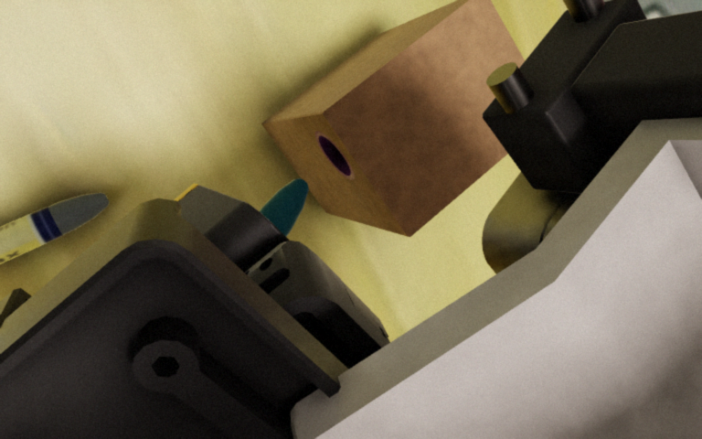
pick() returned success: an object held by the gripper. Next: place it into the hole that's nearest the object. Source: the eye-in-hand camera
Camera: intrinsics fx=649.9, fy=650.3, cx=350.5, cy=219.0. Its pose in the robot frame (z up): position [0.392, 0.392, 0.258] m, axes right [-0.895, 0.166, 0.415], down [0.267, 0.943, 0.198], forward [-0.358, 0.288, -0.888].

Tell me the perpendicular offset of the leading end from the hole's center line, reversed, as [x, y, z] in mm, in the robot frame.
[0.1, -0.3, -0.2]

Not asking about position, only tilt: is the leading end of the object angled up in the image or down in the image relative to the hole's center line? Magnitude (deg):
14.2° up

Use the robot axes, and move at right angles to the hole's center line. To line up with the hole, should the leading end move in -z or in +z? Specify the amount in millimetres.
0.2 mm -z

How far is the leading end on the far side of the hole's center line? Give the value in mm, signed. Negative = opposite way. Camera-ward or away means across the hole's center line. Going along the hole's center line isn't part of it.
-0.1

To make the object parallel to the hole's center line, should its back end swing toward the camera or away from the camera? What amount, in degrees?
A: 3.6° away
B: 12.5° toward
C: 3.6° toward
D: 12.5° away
D
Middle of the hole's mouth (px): x=334, y=155
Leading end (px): x=303, y=182
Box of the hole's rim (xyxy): [318, 135, 350, 175]
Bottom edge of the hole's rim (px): x=349, y=175
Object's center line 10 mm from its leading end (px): x=283, y=209
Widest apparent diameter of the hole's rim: 50 px
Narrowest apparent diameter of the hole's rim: 13 px
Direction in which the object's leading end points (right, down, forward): [0.52, -0.77, 0.38]
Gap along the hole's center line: 11.8 mm
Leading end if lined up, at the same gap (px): x=302, y=181
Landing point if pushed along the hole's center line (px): x=335, y=156
